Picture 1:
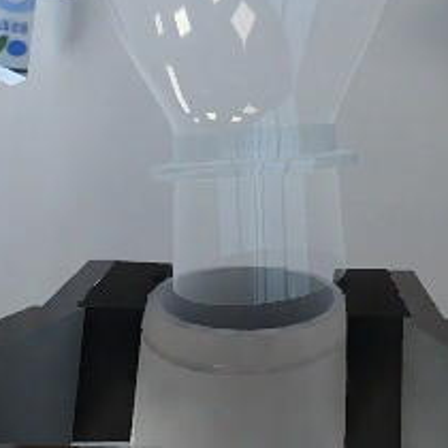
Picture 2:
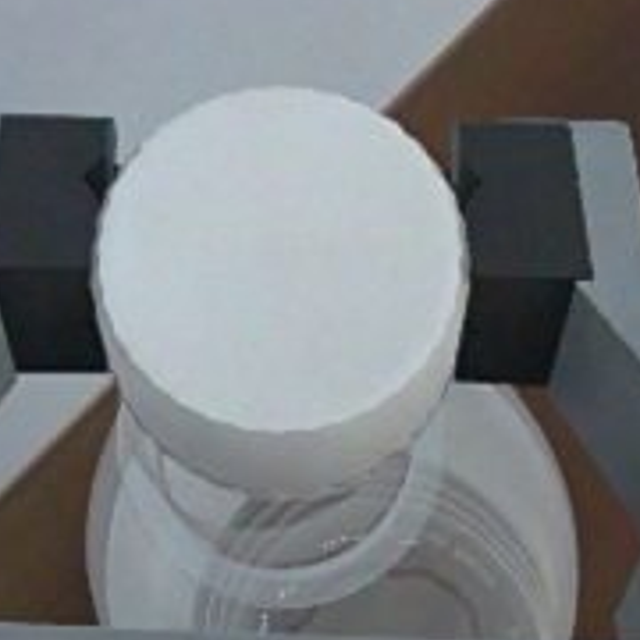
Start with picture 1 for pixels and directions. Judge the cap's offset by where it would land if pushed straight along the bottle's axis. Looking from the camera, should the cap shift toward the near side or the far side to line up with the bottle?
Near side
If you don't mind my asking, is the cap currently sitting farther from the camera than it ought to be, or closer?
farther
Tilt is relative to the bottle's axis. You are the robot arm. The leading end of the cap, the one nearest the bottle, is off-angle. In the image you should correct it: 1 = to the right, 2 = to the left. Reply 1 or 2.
2
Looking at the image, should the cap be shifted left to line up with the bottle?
No
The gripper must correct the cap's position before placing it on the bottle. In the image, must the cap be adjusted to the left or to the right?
To the right
